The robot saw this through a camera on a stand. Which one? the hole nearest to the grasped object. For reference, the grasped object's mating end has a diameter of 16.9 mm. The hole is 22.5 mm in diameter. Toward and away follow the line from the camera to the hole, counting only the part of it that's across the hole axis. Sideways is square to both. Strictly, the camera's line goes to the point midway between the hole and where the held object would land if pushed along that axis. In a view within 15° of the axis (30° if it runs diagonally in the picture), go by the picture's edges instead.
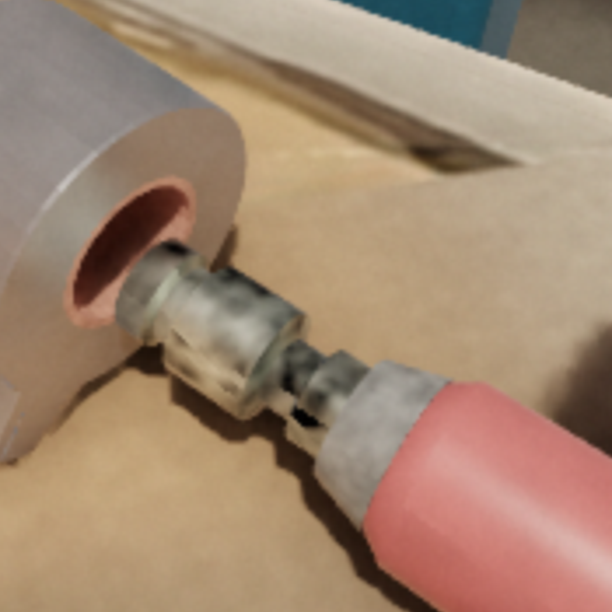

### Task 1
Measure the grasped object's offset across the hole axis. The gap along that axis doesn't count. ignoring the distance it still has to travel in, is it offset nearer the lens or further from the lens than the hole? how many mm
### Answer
further from the lens, 4 mm

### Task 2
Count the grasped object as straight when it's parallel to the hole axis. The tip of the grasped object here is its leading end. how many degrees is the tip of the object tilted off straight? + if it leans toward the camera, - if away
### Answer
+2°

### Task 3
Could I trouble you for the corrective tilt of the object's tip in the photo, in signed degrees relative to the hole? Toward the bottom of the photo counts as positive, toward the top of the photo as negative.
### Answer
-3°

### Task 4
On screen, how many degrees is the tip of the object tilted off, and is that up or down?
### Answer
3°, down

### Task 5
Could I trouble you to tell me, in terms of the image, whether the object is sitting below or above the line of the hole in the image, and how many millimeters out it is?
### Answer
Below, 2 mm
